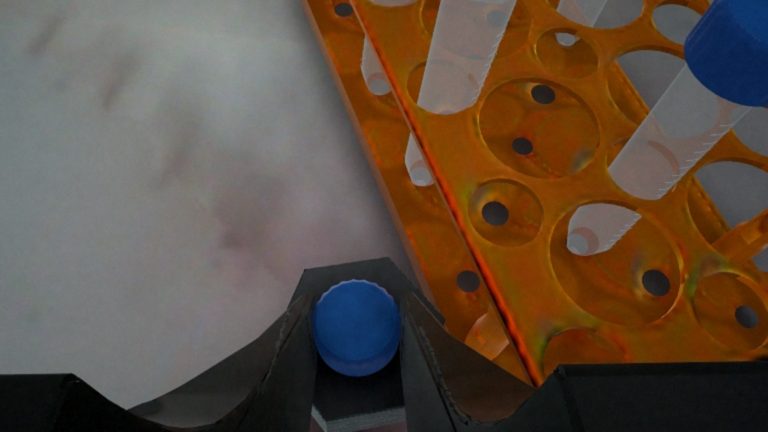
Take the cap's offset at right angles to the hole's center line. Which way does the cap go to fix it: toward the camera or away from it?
Away from the camera, 0.8 mm.
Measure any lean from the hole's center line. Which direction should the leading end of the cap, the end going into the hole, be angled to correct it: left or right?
left
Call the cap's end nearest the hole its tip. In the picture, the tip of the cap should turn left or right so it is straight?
left
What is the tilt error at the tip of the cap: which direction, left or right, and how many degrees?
Right, 3°
